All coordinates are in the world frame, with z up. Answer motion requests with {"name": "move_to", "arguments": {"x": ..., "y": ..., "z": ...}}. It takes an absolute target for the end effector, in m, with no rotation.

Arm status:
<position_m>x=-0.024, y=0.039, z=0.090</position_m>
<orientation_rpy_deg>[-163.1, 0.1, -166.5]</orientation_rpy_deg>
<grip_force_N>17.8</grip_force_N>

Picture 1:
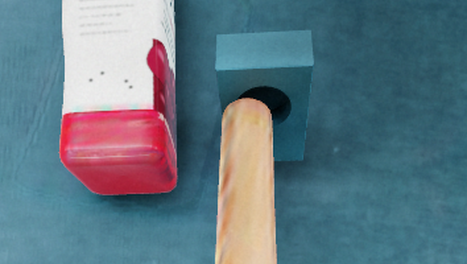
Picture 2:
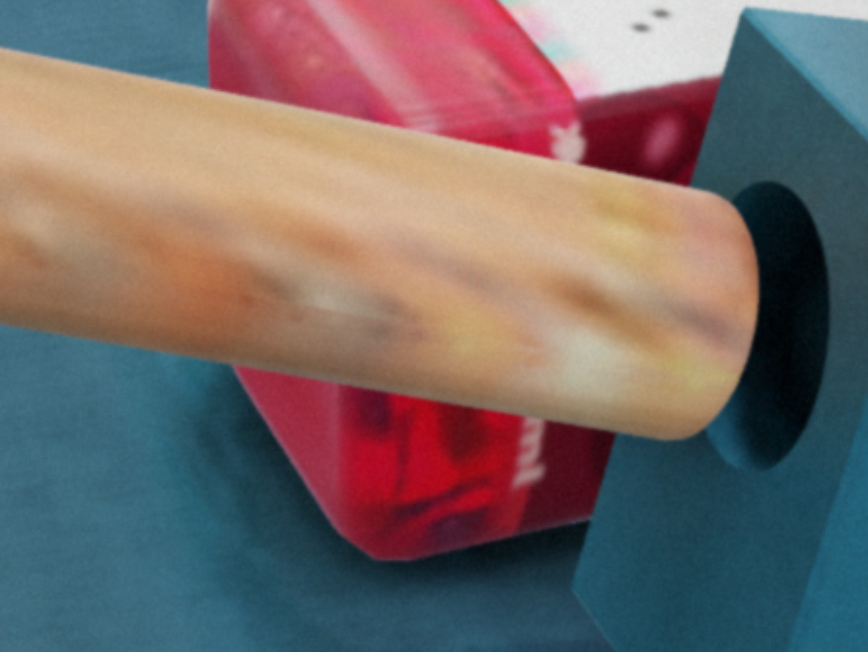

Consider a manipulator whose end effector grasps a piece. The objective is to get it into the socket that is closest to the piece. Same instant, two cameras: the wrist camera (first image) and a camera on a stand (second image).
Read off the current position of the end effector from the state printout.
x=-0.024, y=0.039, z=0.090

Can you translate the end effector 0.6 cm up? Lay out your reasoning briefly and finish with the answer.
Now at x=-0.024, y=0.039, z=0.090
Move by x=0.000, y=0.000, z=0.006
x: -0.024 + 0.000 = -0.024
y: 0.039 + 0.000 = 0.039
z: 0.090 + 0.006 = 0.096
=> {"name": "move_to", "arguments": {"x": -0.024, "y": 0.039, "z": 0.096}}

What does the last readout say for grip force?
17.8 N
